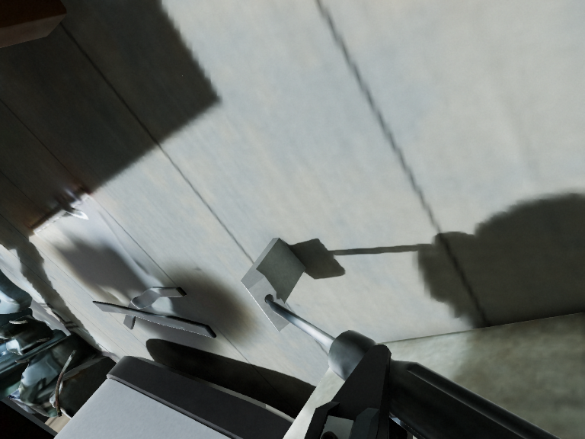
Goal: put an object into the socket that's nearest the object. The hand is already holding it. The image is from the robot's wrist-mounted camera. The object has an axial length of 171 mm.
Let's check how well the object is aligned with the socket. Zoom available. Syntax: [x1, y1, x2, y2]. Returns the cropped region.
[210, 250, 310, 350]
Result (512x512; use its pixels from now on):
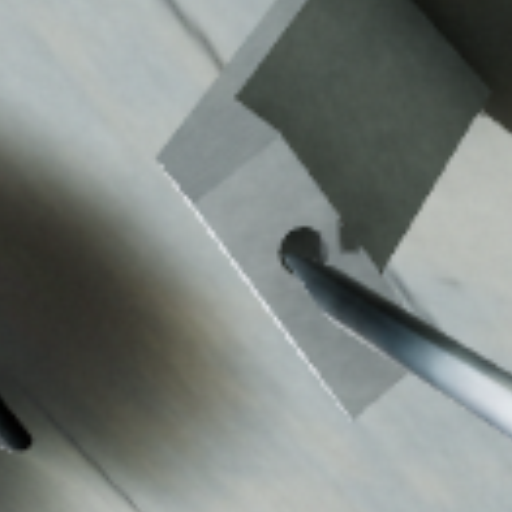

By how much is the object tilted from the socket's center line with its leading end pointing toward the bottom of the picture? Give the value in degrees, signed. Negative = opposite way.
-4

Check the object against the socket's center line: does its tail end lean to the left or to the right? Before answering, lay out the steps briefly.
Leading end at x=296, y=269
30 mm back along its center line: x=411, y=343
If it were straight, that would be at x=353, y=331
The difference has a component of 59.6 px to the right
At about 8.4 px/mm, that's 59.6 / 8.4 = 7.1 mm
Its tail end leans asin(7.1 / 30) = 14° that way, so its leading end points to the left
Answer: right
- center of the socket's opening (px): x=304, y=252
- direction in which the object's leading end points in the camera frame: [-0.51, -0.07, 0.86]
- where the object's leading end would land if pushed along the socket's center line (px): x=291, y=263
